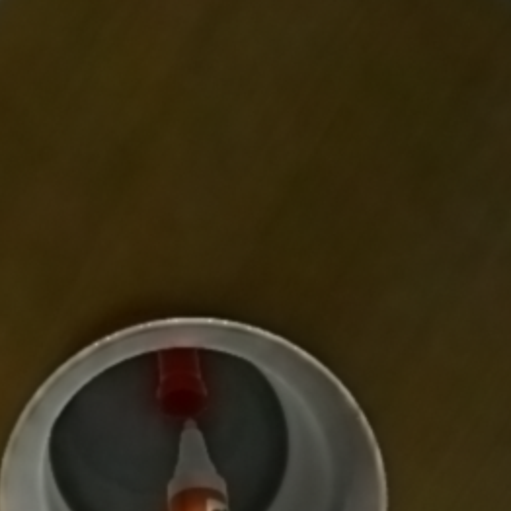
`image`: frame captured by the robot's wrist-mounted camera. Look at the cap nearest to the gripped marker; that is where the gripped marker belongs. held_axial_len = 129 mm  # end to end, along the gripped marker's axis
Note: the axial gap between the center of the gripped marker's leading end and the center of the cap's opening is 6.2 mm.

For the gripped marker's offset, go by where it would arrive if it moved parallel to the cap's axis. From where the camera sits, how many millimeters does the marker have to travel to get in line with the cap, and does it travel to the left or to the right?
2 mm, to the left
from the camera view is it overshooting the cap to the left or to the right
to the right
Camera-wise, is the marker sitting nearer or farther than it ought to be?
farther
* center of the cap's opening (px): (182, 403)
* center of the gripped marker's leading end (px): (189, 422)
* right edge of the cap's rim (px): (203, 401)
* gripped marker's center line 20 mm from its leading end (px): (195, 474)
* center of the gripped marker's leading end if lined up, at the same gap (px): (184, 418)
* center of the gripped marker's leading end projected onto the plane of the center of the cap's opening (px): (188, 406)
